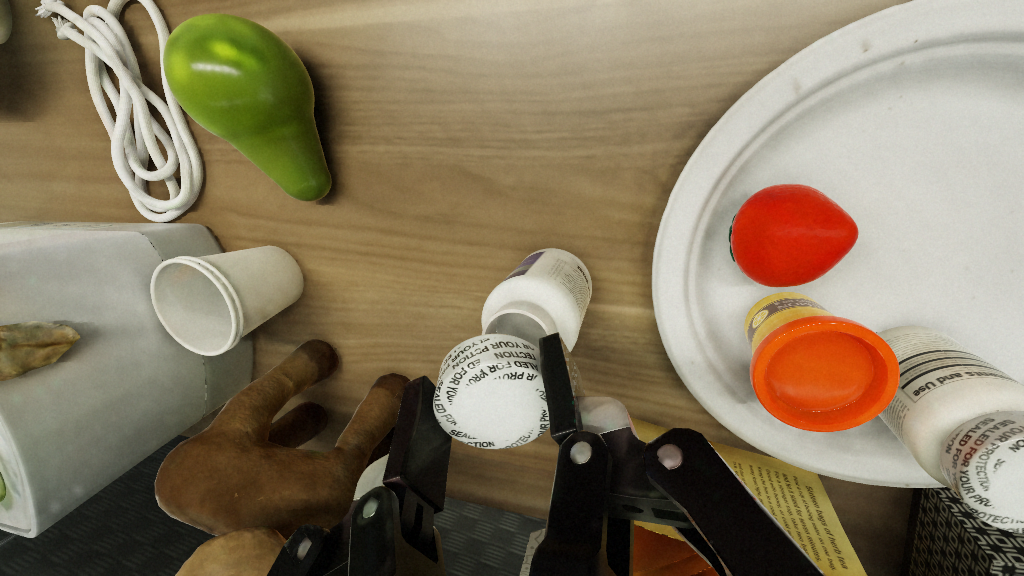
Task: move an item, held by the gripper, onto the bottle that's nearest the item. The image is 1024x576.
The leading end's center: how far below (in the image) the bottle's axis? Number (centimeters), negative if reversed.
-0.41
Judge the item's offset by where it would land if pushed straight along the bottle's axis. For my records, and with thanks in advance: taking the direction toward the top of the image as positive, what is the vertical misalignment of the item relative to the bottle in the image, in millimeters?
+4.1 mm
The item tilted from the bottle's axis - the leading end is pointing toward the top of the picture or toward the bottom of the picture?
Up
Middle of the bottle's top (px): (516, 344)
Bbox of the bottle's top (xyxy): [481, 309, 553, 377]
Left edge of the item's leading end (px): (440, 377)
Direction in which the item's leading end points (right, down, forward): [-0.02, -0.54, 0.84]
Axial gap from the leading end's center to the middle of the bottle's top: 3.26 cm
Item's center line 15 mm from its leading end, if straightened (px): (480, 397)
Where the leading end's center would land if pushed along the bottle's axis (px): (519, 335)
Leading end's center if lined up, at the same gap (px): (491, 384)
